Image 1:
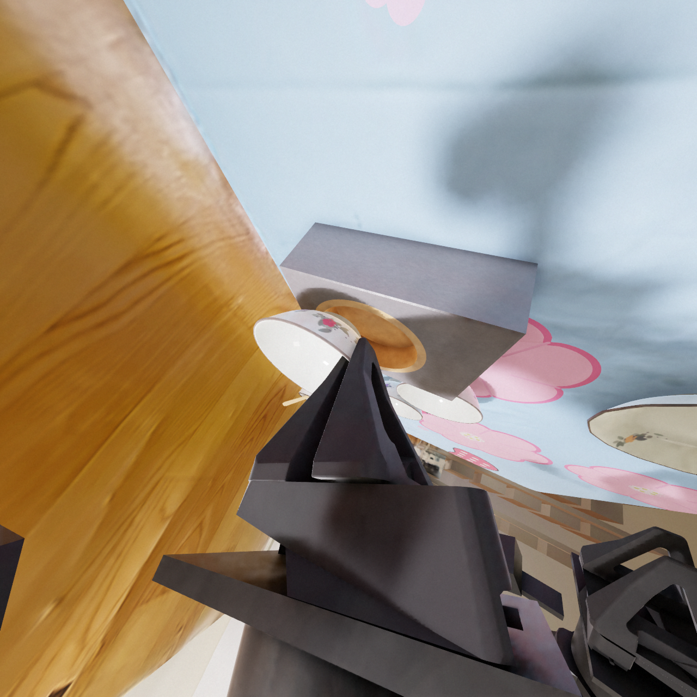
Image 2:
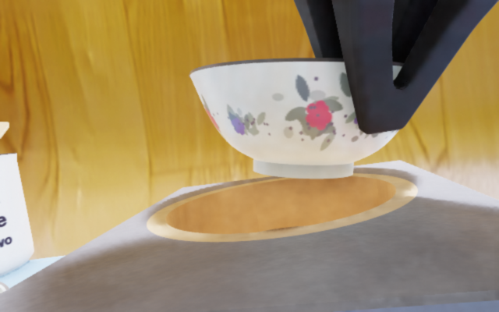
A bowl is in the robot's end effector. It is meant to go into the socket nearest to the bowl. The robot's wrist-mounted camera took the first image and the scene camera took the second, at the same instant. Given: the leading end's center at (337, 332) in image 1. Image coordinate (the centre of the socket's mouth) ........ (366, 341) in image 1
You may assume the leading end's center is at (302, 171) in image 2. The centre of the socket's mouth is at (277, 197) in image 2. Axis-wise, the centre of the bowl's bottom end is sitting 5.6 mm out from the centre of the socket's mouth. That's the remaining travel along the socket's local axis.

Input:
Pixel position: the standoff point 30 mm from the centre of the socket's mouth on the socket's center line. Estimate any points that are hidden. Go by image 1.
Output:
(349, 375)
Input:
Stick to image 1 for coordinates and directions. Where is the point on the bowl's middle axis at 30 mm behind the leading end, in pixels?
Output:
(316, 362)
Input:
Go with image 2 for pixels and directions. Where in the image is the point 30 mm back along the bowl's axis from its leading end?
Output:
(304, 96)
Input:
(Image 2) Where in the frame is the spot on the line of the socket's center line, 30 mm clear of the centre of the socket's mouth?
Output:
(265, 113)
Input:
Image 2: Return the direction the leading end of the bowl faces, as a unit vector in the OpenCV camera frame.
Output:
[-0.02, 1.00, 0.09]
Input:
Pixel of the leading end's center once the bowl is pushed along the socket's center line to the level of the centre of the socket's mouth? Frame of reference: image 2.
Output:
(304, 184)
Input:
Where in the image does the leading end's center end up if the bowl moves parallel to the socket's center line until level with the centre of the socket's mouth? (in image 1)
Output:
(341, 326)
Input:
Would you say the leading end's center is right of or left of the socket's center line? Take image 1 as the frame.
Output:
left
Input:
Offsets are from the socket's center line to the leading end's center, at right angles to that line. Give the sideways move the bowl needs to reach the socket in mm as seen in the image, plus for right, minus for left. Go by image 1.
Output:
+22.5 mm
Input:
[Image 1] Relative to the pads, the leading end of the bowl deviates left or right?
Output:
right
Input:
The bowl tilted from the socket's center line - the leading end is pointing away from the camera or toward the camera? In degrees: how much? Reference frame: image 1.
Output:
away, 8.7°
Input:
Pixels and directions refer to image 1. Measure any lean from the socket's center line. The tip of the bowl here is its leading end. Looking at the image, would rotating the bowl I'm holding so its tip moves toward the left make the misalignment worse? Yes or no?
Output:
No
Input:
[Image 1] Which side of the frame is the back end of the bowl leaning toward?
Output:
Left
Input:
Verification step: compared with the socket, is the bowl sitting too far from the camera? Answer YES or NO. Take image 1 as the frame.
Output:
NO
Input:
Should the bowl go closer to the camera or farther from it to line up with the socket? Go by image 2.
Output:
Closer
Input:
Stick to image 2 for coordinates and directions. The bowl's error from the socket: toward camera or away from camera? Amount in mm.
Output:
Away from camera, 20.0 mm.
